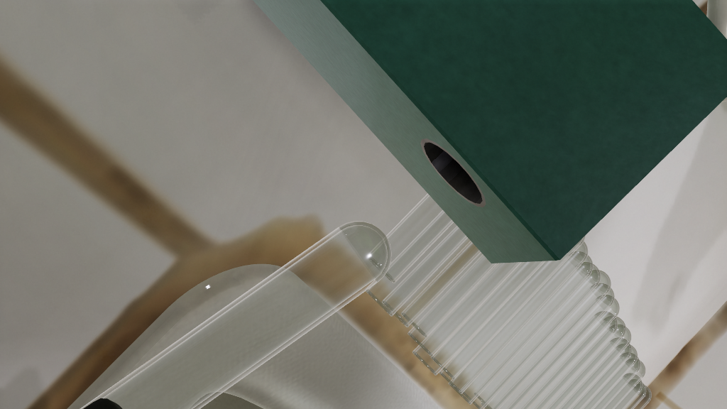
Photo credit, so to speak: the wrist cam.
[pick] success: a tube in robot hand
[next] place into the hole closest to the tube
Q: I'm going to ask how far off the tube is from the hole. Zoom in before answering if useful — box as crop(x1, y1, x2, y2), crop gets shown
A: crop(130, 19, 520, 409)
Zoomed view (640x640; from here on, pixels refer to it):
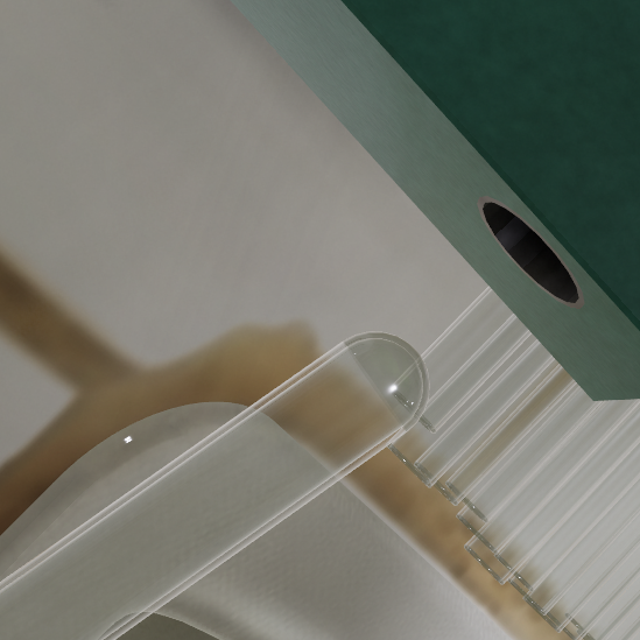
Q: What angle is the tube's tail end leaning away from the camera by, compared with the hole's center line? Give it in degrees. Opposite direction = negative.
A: 4
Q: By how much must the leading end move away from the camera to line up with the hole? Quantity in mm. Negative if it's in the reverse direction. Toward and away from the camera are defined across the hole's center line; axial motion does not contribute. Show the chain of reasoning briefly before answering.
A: Leading end at [419, 354], hole at [530, 253]
Gap along the axis ≈ 15.0 mm
Pushed straight in, it lands at [524, 257]
Its miss has a component of 7.5 px away from the camera
Scale that way ≈ 2.44 px/mm
Offset = 7.5 / 2.44 = 3.1 mm
Answer: -3.1
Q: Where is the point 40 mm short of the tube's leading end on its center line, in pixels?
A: [95, 583]
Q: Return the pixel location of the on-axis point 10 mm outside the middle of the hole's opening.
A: [459, 318]
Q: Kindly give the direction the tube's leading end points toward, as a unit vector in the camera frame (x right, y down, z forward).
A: [0.82, -0.57, 0.07]
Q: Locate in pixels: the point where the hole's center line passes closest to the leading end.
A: [423, 352]
